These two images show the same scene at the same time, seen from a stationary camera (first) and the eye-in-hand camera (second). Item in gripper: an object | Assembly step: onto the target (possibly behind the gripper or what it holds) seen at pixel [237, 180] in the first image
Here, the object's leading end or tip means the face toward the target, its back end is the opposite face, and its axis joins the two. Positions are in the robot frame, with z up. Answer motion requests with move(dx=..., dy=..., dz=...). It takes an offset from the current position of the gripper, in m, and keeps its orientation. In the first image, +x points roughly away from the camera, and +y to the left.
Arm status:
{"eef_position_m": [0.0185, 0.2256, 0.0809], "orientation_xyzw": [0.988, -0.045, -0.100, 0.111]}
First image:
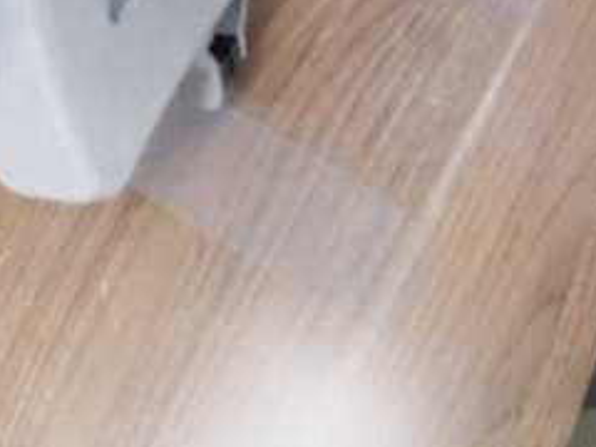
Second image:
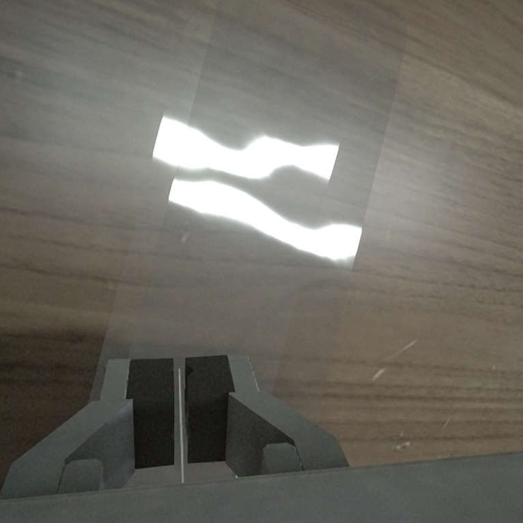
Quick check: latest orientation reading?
[0.988, -0.045, -0.100, 0.111]

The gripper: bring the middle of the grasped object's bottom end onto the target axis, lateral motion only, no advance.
move(dx=0.0088, dy=0.0163, dz=0.0000)
